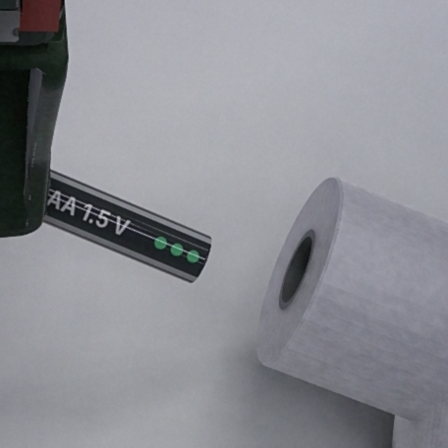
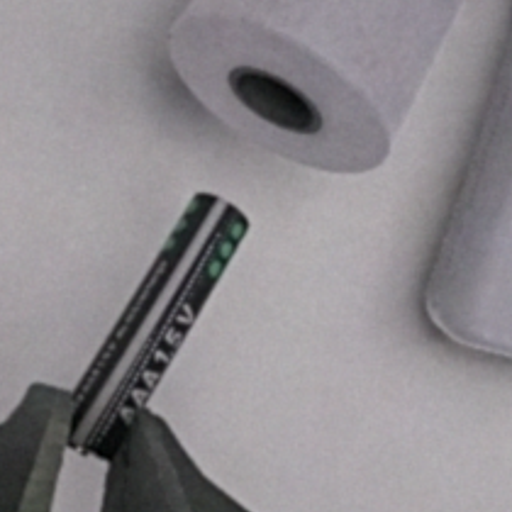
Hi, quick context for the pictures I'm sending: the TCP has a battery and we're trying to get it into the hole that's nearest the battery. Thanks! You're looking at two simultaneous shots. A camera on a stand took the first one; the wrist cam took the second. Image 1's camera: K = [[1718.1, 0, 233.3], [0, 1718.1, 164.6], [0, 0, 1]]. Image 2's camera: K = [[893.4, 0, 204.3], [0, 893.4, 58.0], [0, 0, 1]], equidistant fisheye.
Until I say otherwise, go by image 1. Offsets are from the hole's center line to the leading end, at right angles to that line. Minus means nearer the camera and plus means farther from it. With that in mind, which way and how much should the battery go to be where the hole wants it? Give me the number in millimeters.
-2.3 mm
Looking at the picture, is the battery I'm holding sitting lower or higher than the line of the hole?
lower
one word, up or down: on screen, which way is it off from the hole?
down
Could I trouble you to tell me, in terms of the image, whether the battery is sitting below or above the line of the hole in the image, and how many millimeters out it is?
Below, 5.2 mm
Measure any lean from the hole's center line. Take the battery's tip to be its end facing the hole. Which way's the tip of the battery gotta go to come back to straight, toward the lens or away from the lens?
Toward
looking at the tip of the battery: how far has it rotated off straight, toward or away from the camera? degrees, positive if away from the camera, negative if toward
+3°
